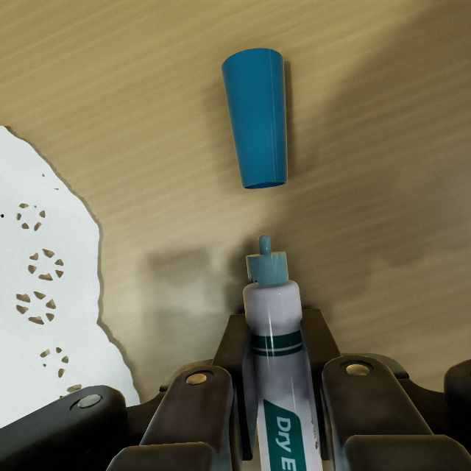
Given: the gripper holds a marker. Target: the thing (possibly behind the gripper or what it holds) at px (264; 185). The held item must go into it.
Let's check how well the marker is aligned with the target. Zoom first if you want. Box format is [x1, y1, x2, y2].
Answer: [150, 150, 370, 370]
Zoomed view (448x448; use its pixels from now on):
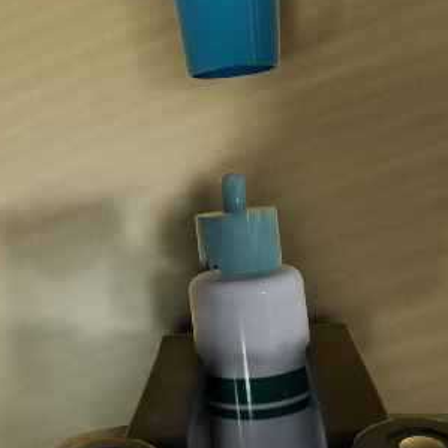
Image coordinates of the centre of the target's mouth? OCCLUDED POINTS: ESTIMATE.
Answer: (233, 71)
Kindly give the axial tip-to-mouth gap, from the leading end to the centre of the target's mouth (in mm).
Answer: 14
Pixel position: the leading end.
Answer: (230, 172)
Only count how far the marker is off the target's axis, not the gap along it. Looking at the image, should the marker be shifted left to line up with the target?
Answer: No
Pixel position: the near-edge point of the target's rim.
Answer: (233, 66)
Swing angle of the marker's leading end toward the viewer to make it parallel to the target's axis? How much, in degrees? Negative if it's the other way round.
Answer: +1
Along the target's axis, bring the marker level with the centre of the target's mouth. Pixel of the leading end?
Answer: (220, 75)
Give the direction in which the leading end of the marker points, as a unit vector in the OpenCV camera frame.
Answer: [-0.12, -0.99, 0.00]
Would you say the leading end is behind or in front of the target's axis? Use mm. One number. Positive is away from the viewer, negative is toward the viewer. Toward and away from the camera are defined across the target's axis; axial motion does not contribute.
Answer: +2
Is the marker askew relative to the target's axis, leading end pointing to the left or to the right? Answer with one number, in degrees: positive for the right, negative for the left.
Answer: -1
